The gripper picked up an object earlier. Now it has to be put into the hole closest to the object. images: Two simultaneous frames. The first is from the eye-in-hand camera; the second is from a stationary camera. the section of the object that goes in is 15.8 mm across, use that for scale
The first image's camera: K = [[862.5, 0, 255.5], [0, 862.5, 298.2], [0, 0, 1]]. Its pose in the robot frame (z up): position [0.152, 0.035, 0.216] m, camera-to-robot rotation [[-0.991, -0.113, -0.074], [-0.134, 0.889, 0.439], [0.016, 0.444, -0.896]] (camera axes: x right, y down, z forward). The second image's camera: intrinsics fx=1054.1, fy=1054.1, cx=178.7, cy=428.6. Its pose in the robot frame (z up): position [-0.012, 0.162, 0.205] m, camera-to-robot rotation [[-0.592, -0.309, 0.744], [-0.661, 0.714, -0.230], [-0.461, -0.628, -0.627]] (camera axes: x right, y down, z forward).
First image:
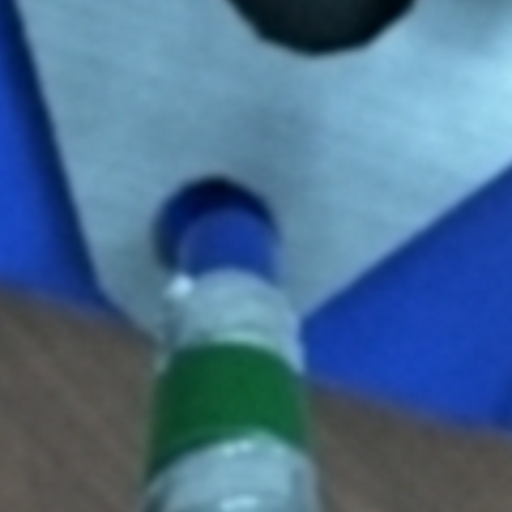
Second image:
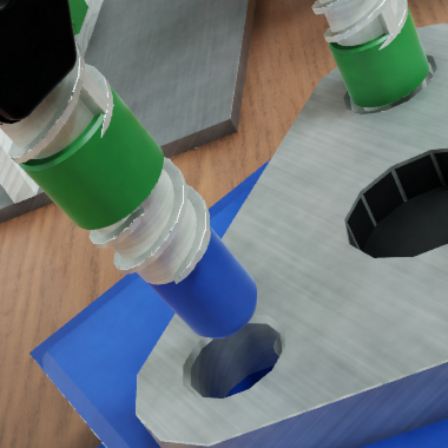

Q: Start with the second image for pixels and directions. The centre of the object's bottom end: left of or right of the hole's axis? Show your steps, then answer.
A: Leading end at (229, 312), hole at (232, 356)
Gap along the axis ≈ 10.0 mm
Pushed straight in, it lands at (250, 346)
Its miss has a component of 20.3 px right
Scale that way ≈ 4.86 px/mm
Offset = 20.3 / 4.86 = 4.2 mm
So: right
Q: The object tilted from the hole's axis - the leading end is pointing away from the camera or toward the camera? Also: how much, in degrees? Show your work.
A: If it were straight, the object would be seen about 55° from end-on
It's seen about 50° from end-on
Its tail end leans 55 - 50 = 5° toward the camera, so its leading end points away from the camera
So: away, 5°
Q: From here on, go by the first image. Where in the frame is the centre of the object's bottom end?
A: (229, 241)
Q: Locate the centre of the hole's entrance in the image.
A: (215, 237)
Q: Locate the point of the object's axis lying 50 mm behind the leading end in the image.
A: (228, 461)
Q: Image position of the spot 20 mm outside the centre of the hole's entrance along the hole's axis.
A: (212, 285)
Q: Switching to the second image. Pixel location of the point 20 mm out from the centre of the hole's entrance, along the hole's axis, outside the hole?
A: (188, 287)
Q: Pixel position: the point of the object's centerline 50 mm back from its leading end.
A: (78, 142)
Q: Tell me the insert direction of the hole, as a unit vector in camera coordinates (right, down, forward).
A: [0.46, 0.63, 0.63]
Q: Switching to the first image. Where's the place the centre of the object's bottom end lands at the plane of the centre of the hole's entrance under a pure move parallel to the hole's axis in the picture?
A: (229, 220)
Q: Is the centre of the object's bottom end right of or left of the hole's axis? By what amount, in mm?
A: right, 2.4 mm
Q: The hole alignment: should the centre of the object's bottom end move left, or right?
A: left
